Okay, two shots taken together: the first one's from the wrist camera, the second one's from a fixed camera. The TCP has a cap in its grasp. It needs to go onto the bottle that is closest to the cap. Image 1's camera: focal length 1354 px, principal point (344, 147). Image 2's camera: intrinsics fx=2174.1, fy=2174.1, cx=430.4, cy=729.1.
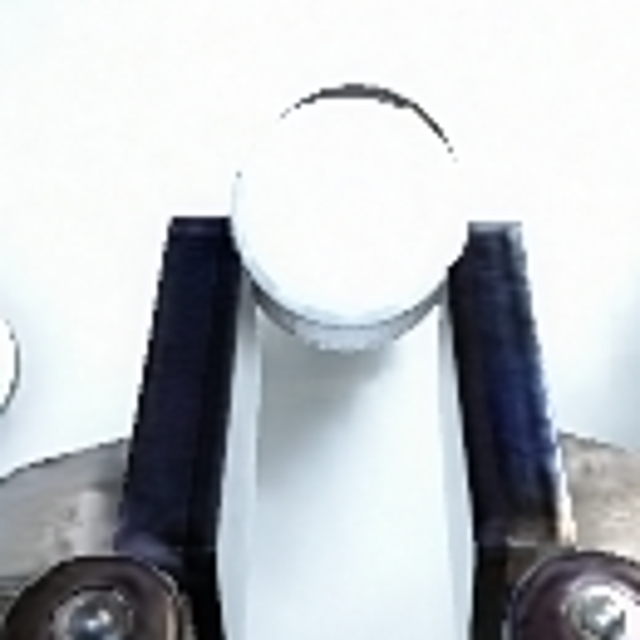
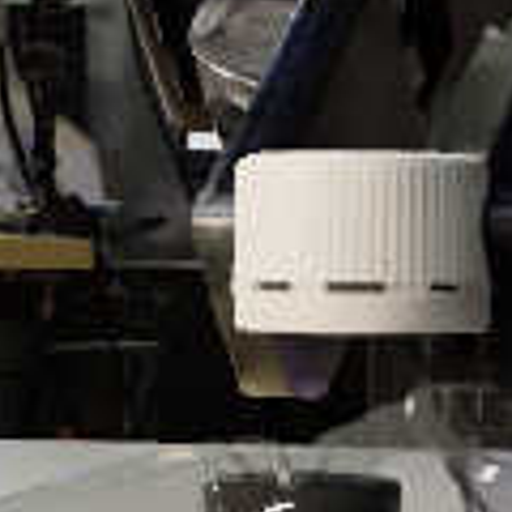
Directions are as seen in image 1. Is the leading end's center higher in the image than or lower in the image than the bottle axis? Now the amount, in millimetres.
lower, 10.6 mm
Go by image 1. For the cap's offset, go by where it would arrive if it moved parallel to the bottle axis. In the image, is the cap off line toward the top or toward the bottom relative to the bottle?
Toward the bottom
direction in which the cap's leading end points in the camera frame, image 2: [0.00, 0.97, 0.22]
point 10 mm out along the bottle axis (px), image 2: (302, 356)
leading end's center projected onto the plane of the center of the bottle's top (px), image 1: (346, 261)
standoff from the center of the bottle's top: 11.8 mm
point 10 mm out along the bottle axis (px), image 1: (358, 138)
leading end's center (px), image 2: (362, 328)
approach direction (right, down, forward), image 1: [0.00, 0.26, 0.97]
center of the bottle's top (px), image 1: (357, 163)
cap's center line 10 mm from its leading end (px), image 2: (362, 205)
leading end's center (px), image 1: (347, 239)
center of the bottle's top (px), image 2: (302, 481)
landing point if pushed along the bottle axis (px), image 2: (361, 469)
